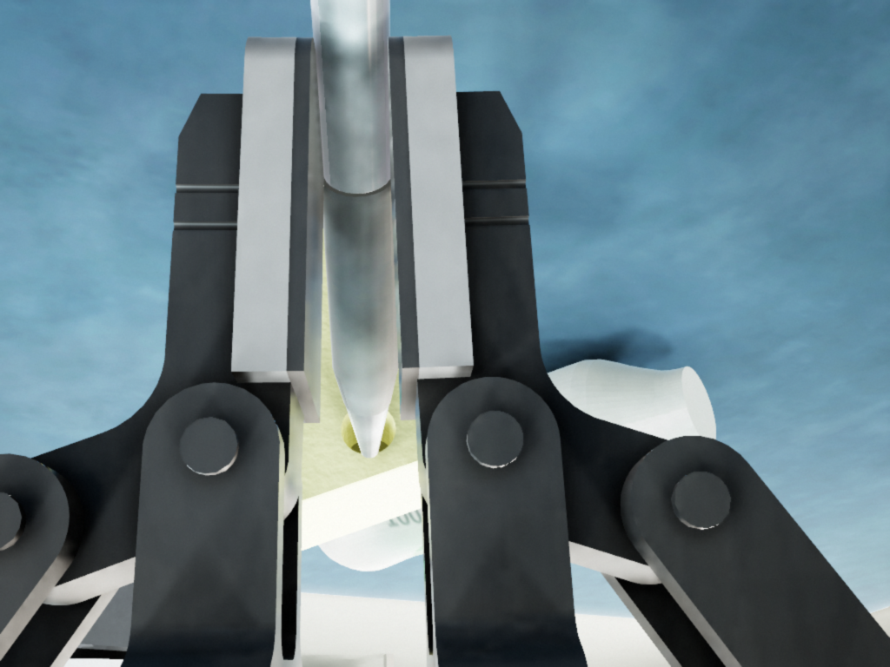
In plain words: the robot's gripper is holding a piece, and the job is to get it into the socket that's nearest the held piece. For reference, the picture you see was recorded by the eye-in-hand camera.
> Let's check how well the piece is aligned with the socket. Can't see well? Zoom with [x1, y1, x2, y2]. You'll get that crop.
[260, 310, 480, 530]
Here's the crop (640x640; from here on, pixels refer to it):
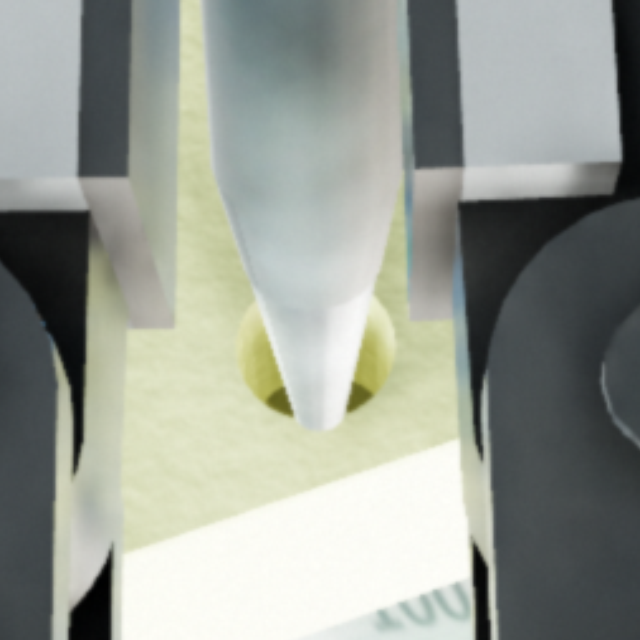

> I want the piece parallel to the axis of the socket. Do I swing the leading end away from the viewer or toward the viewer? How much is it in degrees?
15 degrees away

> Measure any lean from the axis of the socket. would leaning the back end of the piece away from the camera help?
no

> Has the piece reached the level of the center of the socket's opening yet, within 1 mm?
Yes

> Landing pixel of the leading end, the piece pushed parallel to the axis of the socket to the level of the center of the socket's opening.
(320, 416)

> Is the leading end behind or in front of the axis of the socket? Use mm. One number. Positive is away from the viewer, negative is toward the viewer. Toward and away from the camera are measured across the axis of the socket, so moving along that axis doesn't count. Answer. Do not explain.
-4.3

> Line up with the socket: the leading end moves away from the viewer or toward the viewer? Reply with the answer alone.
Away

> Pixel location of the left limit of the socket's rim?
(235, 351)

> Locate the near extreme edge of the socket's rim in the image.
(320, 420)

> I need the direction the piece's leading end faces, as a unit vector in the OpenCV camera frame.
[-0.03, 0.70, 0.72]

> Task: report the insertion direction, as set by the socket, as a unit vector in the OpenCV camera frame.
[-0.04, 0.49, 0.87]

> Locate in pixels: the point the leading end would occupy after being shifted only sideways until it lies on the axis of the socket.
(315, 339)

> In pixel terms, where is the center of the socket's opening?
(315, 346)

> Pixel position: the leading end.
(319, 410)
